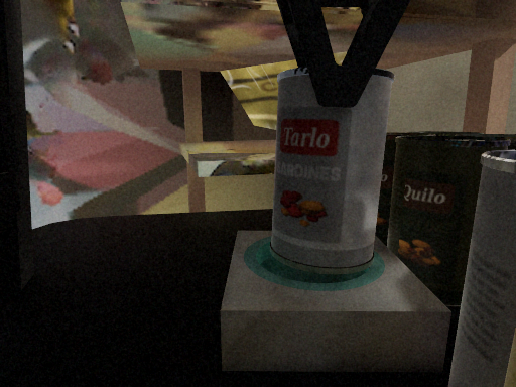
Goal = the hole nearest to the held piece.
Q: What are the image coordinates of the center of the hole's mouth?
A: (311, 255)

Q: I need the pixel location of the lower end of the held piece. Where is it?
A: (320, 251)

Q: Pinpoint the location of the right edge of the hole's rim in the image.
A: (370, 260)

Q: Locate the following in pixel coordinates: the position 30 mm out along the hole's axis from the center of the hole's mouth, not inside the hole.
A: (313, 200)

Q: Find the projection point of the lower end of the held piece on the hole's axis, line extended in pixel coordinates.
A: (312, 251)

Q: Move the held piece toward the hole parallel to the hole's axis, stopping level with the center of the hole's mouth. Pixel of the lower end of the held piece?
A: (320, 256)

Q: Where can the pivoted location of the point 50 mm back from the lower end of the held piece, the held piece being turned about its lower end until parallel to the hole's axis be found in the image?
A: (324, 156)

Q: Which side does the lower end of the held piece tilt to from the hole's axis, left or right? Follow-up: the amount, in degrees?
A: Left, 2 degrees

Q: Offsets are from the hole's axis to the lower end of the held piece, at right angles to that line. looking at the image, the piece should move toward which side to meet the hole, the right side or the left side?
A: the left side

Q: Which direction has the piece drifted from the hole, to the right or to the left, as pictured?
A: It has drifted to the right.

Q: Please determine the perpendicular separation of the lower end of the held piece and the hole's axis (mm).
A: 4.3 mm
